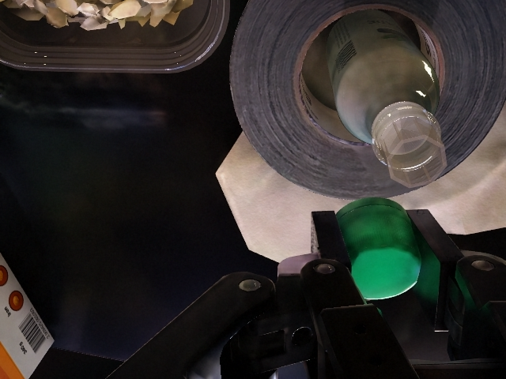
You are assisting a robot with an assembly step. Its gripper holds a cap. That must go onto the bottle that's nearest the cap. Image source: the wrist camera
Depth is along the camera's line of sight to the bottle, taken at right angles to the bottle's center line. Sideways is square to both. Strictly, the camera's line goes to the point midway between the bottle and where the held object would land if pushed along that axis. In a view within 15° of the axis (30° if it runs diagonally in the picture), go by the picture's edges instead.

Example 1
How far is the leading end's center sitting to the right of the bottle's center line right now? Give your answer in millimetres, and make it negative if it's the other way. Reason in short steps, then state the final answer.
Leading end at (369, 225), bottle at (416, 162)
Gap along the axis ≈ 22.3 mm
Pushed straight on, it lands at (361, 191)
Its miss has a component of 61.8 px to the left
Scale that way ≈ 2.89 px/mm
Offset = 61.8 / 2.89 = 21.4 mm
=> -21.4

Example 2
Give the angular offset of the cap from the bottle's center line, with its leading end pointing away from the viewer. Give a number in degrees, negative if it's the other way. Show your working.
Leading end at (369, 225)
20 mm back along its center line: (379, 273)
If it were straight, that would be at (377, 263)
The difference has a component of 10.6 px away from the viewer
At about 2.7 px/mm, that's 10.6 / 2.7 = 3.9 mm
Its rear end leans asin(3.9 / 20) = 11° that way, so its leading end points toward the viewer
=> -11

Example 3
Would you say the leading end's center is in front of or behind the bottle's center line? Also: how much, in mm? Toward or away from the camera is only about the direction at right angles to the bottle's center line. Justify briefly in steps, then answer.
Leading end at (369, 225), bottle at (416, 162)
Gap along the axis ≈ 22.3 mm
Pushed straight on, it lands at (361, 191)
Its miss has a component of 10.7 px away from the viewer
Scale that way ≈ 2.42 px/mm
Offset = 10.7 / 2.42 = 4.4 mm
=> Behind, 4.4 mm

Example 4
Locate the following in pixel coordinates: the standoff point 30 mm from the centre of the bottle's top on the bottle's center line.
(437, 207)
